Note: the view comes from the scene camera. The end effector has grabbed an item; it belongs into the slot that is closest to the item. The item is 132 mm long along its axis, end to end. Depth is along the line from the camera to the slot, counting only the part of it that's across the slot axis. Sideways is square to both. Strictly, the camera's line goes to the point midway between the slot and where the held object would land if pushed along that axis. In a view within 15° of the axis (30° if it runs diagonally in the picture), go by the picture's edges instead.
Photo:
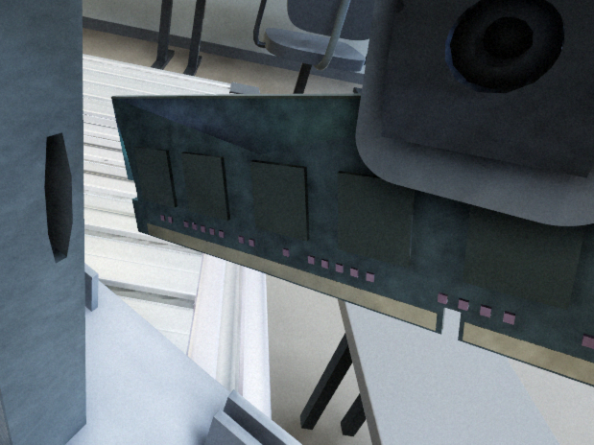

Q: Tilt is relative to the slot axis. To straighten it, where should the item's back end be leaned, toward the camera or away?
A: It should be leaned away from the camera.

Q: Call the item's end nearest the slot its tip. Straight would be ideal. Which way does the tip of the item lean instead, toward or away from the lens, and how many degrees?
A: Away from the lens, 18°

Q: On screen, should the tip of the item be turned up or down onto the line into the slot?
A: up

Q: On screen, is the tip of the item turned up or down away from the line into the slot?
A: down

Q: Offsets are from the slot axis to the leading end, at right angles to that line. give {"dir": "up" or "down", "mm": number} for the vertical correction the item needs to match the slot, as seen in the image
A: {"dir": "down", "mm": 14.4}
